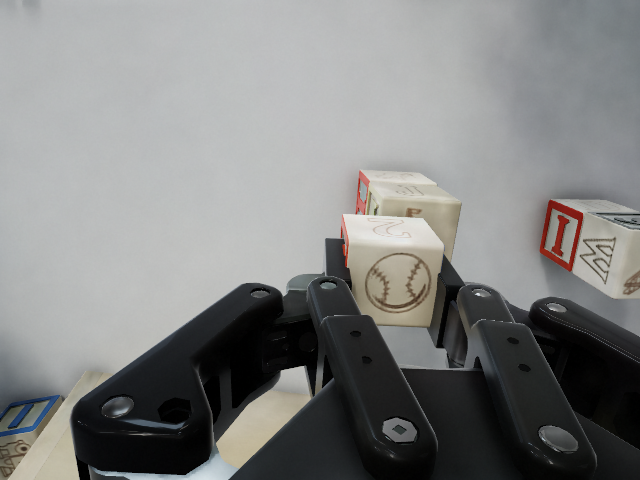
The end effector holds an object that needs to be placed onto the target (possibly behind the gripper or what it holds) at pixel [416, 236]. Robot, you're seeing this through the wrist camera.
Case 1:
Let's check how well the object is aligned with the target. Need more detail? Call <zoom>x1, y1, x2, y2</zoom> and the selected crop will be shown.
<zoom>230, 100, 550, 420</zoom>
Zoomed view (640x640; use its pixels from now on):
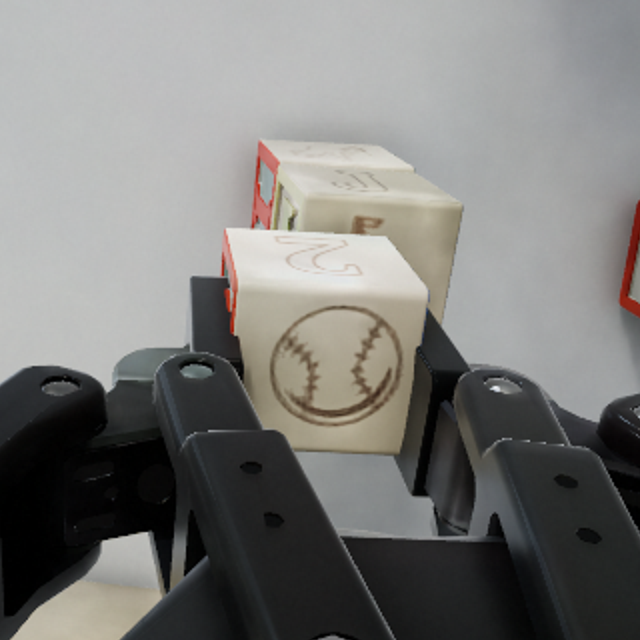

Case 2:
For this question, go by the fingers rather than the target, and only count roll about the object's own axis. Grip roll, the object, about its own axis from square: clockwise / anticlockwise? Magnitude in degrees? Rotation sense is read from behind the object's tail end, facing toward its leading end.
0.0°

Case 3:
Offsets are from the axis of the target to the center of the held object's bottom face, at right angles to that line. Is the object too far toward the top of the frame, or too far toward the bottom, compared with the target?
Too far toward the bottom

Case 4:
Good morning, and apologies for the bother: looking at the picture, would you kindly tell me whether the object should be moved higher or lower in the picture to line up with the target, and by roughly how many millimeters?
Higher, by 5 mm

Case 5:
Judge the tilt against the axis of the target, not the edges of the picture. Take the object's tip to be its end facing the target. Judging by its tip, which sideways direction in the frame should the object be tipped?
Left

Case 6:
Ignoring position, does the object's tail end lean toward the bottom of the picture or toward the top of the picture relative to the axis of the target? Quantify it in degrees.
Down, 1.5°

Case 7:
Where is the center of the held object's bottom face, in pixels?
(297, 305)

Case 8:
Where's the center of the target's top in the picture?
(373, 273)

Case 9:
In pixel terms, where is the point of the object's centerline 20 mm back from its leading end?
(313, 347)

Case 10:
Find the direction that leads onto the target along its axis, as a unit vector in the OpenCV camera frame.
[-0.07, -0.31, 0.95]

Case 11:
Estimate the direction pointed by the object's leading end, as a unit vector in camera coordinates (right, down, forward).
[-0.02, -0.34, 0.94]

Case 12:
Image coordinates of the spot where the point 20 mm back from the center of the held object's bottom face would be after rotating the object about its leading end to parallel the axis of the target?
(319, 345)

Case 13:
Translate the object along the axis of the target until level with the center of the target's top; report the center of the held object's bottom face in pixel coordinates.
(294, 300)

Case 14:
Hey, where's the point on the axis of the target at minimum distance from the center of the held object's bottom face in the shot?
(377, 277)

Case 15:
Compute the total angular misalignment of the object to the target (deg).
3.2°
